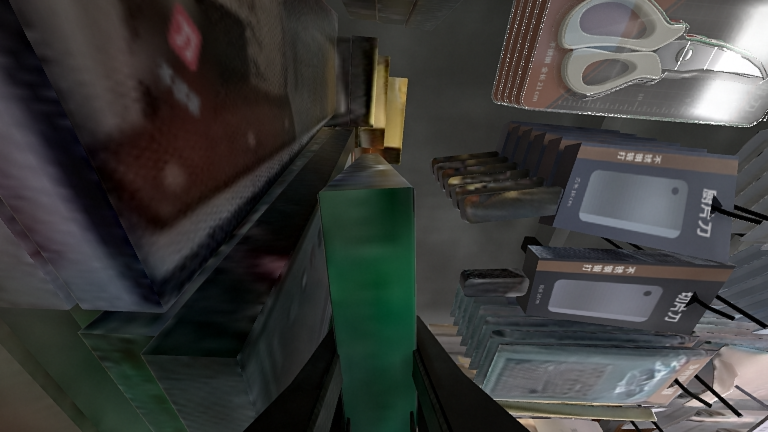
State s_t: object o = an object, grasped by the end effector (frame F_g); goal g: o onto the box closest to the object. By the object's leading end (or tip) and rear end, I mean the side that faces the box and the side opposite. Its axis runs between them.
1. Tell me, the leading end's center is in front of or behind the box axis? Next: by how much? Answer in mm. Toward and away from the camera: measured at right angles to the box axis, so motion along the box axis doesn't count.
Unclear from this view: probably between 21.0 mm in front and 7.0 mm behind. I'd look again from closer, or from another side.
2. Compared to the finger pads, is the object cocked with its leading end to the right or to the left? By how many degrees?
90° left
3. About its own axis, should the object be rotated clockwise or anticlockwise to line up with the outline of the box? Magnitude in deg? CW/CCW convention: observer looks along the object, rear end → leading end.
13° anticlockwise
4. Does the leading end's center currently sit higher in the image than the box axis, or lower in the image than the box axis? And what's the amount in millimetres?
0.3 mm higher
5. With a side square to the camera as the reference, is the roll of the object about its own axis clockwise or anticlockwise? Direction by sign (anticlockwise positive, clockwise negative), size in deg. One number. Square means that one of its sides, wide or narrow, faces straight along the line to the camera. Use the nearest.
+17
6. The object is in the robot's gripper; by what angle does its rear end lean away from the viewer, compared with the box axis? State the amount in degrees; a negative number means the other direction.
-1
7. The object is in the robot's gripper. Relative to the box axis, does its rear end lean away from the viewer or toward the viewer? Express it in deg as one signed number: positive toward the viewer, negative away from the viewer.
+1
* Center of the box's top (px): [338, 228]
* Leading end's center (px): [360, 229]
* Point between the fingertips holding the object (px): [375, 333]
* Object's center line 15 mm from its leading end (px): [378, 228]
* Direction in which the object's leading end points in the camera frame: [-1.00, 0.06, -0.03]
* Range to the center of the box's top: 22.2 cm
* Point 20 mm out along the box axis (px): [362, 230]
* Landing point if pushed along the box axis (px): [338, 228]
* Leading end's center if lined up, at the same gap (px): [360, 229]
